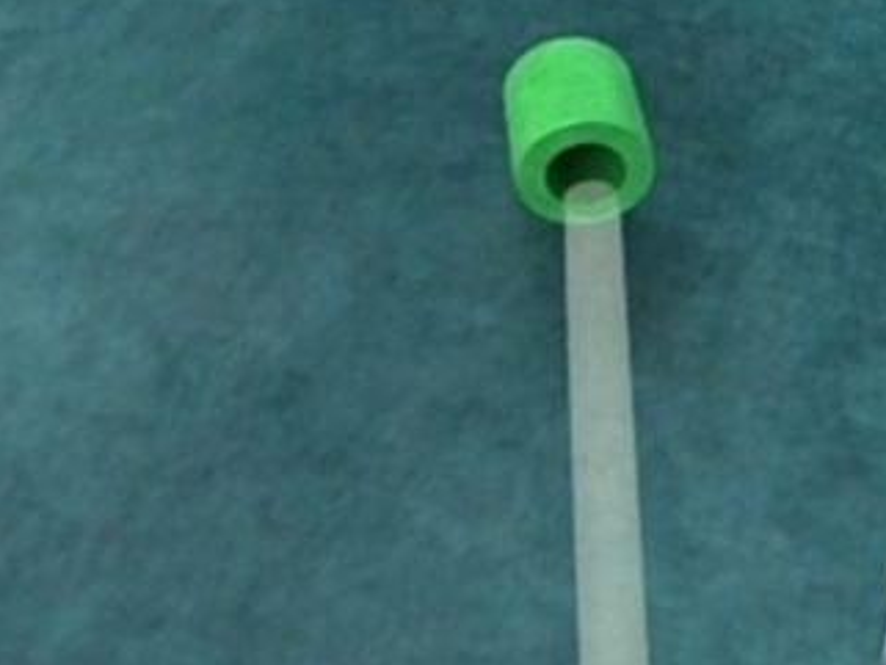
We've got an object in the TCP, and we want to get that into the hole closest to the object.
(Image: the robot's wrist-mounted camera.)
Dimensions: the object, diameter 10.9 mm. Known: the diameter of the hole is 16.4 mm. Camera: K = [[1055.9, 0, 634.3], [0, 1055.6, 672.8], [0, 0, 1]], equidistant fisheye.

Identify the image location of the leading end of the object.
(591, 199)
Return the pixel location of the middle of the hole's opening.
(585, 174)
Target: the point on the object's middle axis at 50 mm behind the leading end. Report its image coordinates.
(601, 407)
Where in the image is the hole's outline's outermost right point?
(626, 166)
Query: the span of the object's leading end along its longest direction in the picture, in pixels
55 px
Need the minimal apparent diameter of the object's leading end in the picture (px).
36 px
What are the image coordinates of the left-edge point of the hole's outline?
(544, 183)
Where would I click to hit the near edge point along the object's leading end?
(587, 181)
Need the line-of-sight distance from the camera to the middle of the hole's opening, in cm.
21.7 cm
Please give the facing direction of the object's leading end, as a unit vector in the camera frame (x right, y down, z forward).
[-0.05, -0.95, 0.29]
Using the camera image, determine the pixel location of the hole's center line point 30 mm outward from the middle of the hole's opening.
(606, 278)
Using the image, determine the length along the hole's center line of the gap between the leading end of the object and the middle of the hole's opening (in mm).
3 mm
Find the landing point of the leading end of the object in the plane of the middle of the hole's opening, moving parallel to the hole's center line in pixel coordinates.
(589, 190)
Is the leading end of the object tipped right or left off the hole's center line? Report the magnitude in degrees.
right, 6°
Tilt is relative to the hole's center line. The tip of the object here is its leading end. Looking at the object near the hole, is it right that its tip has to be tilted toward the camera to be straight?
No
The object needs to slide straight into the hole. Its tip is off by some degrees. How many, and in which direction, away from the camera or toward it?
5 degrees, toward the camera.
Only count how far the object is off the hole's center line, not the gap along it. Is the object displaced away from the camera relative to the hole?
Yes
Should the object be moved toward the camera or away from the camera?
toward the camera
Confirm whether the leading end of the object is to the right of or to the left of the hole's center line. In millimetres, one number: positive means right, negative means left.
0
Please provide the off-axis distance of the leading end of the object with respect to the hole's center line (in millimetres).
4 mm
